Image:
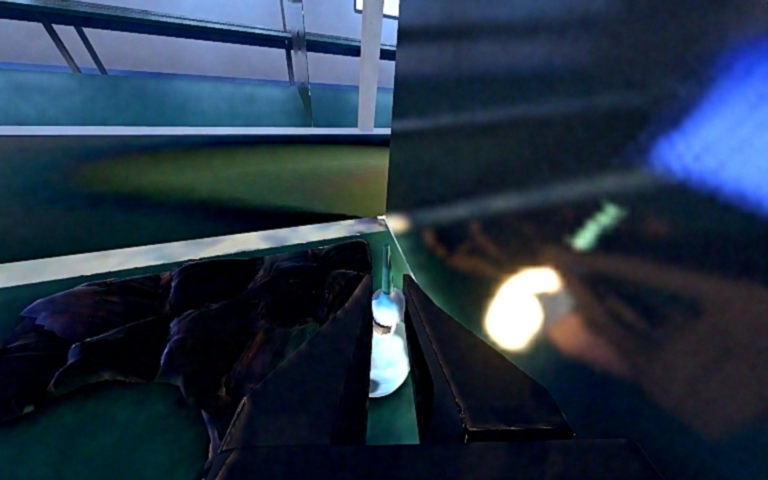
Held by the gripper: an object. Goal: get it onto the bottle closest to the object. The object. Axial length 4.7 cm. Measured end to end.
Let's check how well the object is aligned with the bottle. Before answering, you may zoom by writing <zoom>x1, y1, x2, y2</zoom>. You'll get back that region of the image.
<zoom>350, 240, 450, 340</zoom>
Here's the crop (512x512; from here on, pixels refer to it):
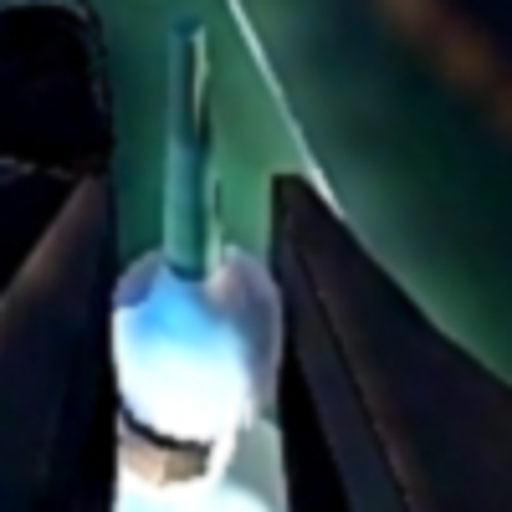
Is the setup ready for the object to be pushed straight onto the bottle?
Not yet. Tilt the object's top 8 deg right and 3 deg farther from the camera, pivoting on its leading end. Move the object 2 mm left. Then slide it straight on.
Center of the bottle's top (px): (173, 392)
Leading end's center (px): (198, 364)
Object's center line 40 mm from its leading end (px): (187, 88)
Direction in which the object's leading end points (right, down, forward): [0.03, 0.72, 0.69]
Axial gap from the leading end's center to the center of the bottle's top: 6 mm
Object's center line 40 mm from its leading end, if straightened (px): (268, 83)
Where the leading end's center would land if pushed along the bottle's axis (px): (191, 393)
